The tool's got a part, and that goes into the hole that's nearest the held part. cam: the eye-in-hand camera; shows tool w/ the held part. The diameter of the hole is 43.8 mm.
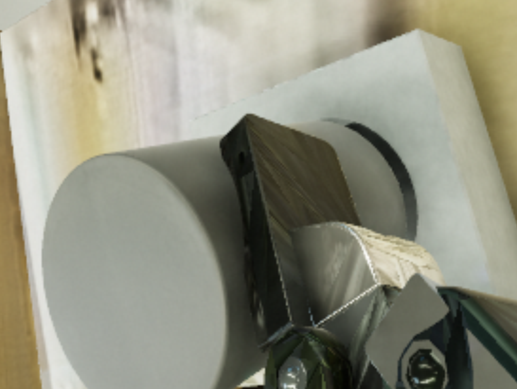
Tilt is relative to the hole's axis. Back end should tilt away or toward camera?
toward
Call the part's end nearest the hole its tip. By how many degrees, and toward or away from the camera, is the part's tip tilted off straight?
3 degrees, toward the camera.
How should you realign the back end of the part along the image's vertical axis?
Tilt it up
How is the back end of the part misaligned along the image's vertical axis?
Tilted down
